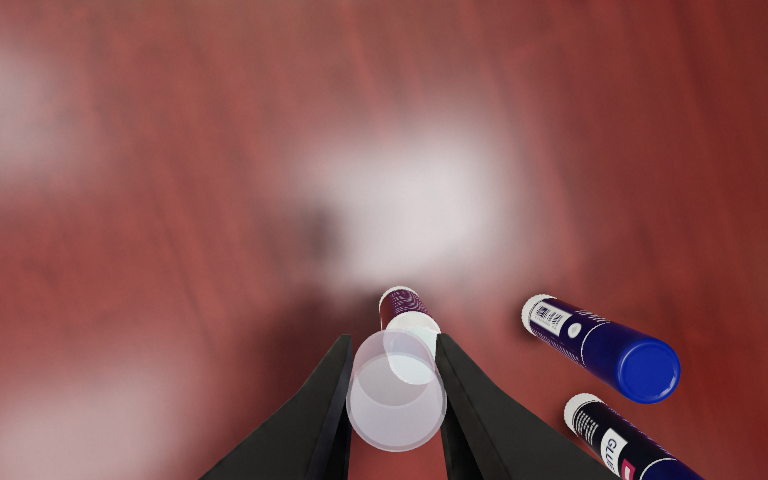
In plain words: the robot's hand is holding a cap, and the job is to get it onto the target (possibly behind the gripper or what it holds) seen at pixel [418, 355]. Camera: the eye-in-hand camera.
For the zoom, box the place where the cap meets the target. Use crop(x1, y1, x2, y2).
crop(260, 230, 490, 460)
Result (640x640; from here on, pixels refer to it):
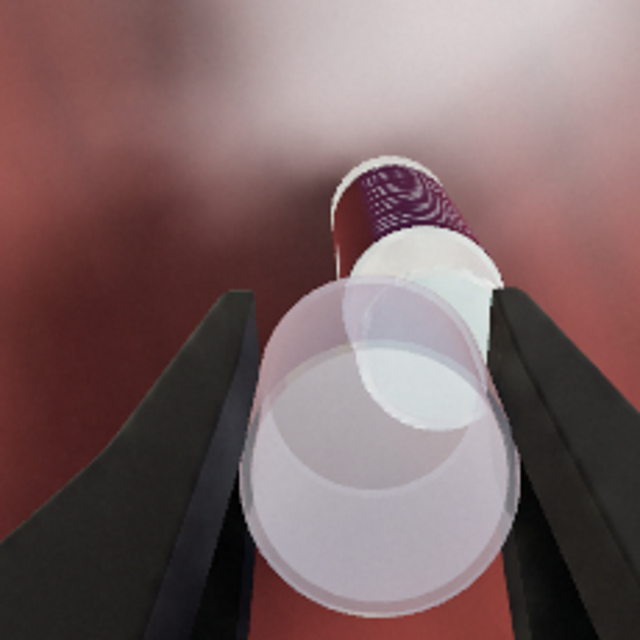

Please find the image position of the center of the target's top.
(440, 349)

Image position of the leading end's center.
(372, 386)

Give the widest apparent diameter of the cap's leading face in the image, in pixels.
227 px

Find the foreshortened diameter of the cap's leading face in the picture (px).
224 px

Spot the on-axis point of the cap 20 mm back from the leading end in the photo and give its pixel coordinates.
(378, 460)

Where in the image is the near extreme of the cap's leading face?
(342, 277)

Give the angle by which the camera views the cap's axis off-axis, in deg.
19 degrees

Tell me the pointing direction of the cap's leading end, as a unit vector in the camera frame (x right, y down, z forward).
[0.00, -0.03, 1.00]

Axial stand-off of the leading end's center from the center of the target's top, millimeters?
26 mm

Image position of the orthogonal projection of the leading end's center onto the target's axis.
(468, 424)

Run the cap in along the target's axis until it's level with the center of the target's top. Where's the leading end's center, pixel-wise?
(360, 317)

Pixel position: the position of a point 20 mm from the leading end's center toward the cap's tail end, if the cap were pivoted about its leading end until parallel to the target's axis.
(385, 463)

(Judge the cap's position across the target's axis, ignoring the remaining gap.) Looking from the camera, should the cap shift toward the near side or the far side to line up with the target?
Far side

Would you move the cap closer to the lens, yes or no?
No
